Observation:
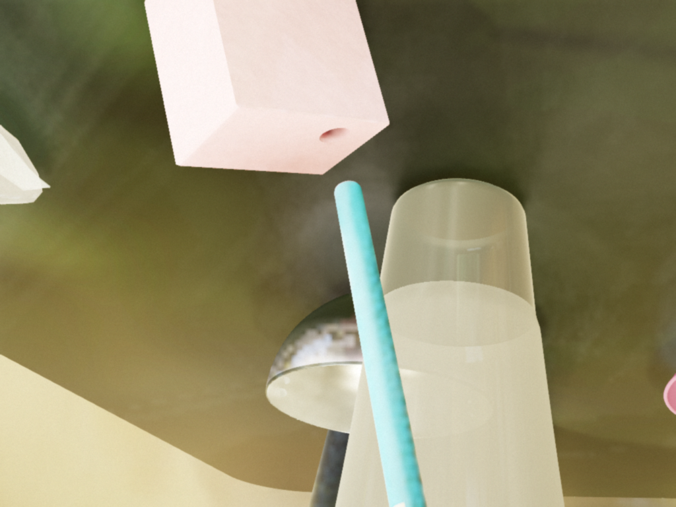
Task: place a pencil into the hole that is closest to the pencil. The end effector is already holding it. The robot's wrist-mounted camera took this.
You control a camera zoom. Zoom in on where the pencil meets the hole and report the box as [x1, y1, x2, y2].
[210, 70, 440, 300]
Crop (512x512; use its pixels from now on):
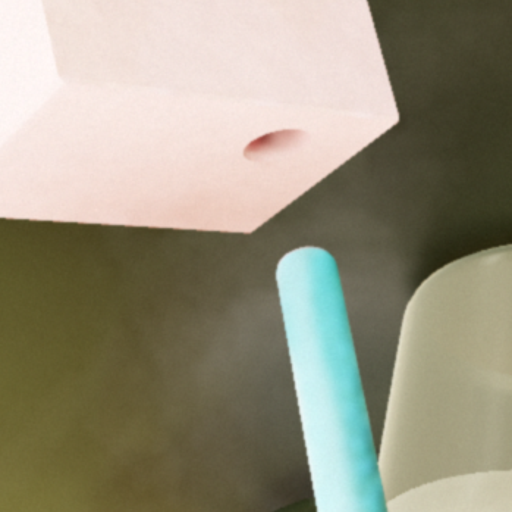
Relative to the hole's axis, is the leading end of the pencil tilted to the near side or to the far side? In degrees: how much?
Far side, 24°
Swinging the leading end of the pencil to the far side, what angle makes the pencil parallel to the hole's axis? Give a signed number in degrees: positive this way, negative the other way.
-24
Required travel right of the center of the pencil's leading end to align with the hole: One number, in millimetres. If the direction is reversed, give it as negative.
0.3
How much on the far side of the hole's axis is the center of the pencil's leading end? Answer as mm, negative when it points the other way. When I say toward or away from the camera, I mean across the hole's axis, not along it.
-3.3
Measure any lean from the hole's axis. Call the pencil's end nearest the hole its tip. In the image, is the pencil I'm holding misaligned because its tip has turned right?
Yes
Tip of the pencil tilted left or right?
Right
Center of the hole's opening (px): (277, 145)
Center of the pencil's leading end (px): (305, 264)
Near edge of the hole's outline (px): (273, 131)
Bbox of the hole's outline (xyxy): [243, 129, 311, 162]
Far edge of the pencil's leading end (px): (310, 285)
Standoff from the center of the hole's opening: 17.1 mm
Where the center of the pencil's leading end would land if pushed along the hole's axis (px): (272, 135)
